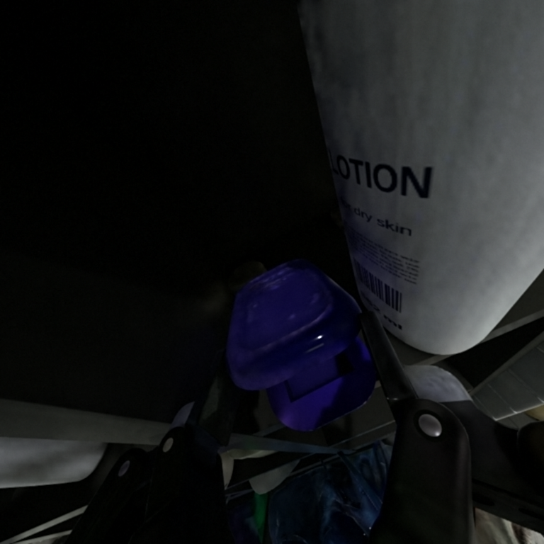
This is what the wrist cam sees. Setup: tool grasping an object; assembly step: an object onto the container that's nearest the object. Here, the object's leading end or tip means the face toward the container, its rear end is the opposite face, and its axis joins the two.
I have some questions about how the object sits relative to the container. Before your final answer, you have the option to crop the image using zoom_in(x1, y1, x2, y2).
zoom_in(130, 160, 450, 480)
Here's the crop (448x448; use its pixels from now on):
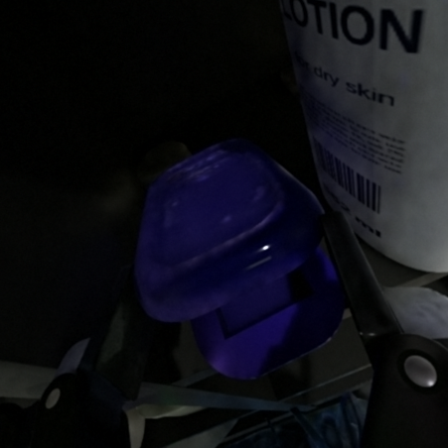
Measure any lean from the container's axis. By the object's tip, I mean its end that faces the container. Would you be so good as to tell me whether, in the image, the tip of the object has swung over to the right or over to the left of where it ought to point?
It has swung 5.1° over to the right.
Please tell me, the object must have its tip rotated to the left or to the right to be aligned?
To the left.
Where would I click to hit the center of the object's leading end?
(213, 205)
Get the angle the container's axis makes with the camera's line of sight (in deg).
29.2
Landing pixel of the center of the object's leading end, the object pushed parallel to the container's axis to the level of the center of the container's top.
(236, 237)
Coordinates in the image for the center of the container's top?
(235, 245)
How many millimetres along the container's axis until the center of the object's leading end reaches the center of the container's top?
35.0 mm
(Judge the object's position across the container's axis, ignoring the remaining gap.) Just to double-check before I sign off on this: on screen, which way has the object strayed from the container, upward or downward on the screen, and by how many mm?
Upward, 4.5 mm
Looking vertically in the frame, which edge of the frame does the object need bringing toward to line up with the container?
The bottom edge
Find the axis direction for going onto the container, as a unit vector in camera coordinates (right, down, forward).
[0.40, 0.62, 0.67]
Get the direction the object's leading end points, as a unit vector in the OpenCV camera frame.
[0.45, 0.84, 0.31]
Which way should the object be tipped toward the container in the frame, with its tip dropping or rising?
rising
